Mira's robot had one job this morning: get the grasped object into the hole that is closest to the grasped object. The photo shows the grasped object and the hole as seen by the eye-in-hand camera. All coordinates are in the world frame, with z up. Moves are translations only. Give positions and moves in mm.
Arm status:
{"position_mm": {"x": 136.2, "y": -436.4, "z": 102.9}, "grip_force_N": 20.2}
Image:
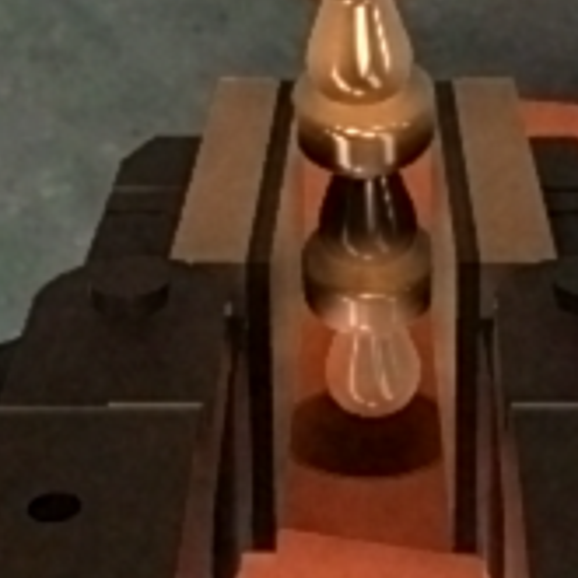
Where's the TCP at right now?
{"x": 136.2, "y": -436.4, "z": 102.9}
